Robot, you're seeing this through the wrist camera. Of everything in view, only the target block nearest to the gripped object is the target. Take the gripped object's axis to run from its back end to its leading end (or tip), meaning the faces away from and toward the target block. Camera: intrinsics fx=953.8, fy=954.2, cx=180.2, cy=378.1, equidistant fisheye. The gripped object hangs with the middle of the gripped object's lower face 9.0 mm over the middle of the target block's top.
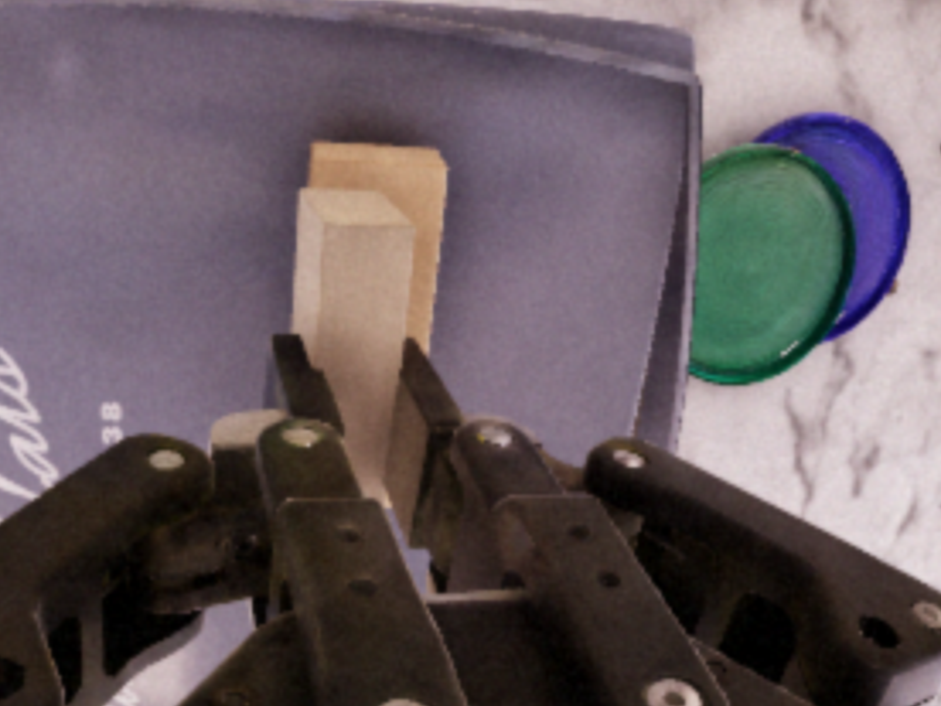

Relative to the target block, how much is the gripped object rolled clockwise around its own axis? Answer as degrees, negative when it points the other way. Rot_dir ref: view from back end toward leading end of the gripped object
1
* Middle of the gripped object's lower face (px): [325, 383]
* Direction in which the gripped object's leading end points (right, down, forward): [-0.03, -0.39, 0.92]
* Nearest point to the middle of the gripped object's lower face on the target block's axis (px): [368, 368]
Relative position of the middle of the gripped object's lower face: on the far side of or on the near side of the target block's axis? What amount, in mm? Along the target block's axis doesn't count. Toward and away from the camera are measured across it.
Far side, 2.4 mm
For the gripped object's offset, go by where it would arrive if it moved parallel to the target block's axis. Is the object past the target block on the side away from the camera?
Yes
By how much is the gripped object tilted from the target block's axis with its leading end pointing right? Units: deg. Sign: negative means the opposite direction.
-8
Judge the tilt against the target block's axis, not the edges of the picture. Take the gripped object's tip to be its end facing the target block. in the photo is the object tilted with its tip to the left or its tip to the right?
left
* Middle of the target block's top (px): [365, 348]
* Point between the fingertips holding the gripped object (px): [335, 386]
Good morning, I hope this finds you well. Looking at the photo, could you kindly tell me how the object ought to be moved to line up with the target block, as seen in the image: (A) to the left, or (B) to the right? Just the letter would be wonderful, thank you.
B
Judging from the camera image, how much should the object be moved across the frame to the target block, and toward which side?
8.4 mm toward the right
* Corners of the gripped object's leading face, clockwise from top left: [298, 187], [379, 190], [345, 549], [276, 550]
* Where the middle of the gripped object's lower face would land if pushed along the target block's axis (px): [324, 363]
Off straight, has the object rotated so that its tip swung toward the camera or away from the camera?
Away from the camera
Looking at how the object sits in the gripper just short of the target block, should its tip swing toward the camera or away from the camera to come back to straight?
Its tip should swing 2° toward the camera.
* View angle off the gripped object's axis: 26°
